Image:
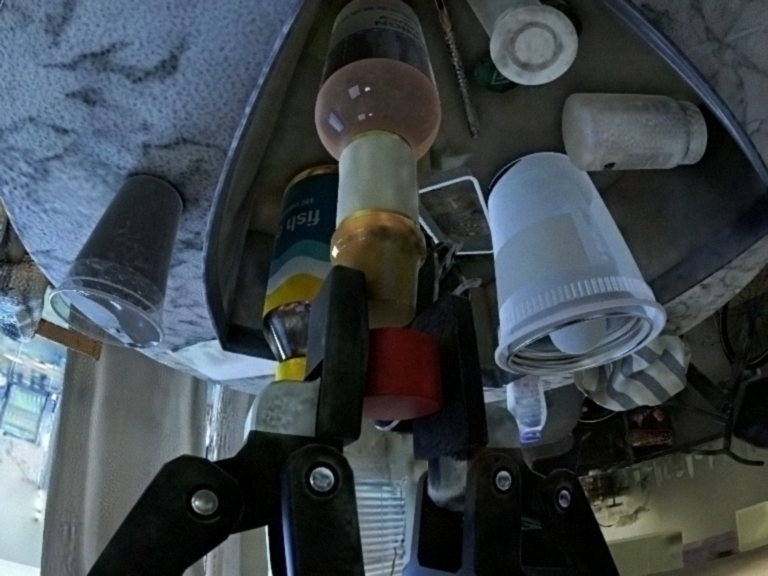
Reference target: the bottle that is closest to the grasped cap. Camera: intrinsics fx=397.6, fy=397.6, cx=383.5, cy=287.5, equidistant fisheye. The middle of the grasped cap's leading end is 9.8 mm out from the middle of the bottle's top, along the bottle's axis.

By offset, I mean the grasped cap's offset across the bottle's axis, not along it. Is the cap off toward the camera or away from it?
toward
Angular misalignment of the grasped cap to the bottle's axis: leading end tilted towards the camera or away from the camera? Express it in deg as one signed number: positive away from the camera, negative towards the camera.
1
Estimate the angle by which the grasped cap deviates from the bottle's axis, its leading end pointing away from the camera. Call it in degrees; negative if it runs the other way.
1
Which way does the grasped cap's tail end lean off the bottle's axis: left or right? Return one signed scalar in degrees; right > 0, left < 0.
0
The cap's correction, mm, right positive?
-1.8 mm
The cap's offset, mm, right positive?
1.8 mm
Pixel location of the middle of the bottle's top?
[379, 316]
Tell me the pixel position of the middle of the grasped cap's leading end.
[387, 348]
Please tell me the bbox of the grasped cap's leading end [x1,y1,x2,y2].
[337, 326, 436, 366]
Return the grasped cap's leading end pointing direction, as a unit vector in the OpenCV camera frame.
[-0.01, -0.85, 0.53]
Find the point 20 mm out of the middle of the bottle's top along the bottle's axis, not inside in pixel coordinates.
[380, 394]
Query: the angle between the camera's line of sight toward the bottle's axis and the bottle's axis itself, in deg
63°
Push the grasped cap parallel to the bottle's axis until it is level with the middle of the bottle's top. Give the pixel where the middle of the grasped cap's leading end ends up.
[386, 311]
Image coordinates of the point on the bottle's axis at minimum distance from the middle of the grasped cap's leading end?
[379, 353]
